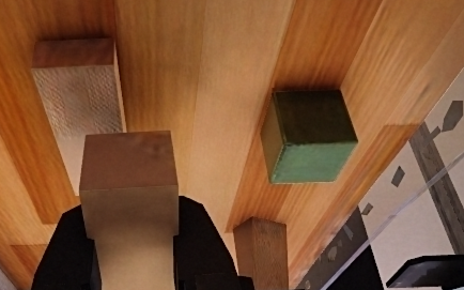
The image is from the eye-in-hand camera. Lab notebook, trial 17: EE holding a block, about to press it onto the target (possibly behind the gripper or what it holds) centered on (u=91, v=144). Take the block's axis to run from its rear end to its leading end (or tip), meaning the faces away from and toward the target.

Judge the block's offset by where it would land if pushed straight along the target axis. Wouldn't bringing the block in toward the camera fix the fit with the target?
No

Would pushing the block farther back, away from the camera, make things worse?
No

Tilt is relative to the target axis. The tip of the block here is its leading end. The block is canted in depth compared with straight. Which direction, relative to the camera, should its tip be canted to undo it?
Toward the camera

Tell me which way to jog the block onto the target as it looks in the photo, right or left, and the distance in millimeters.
Left, 17.7 millimeters

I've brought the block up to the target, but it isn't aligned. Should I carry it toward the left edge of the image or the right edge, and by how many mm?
The left edge, 17.7 mm
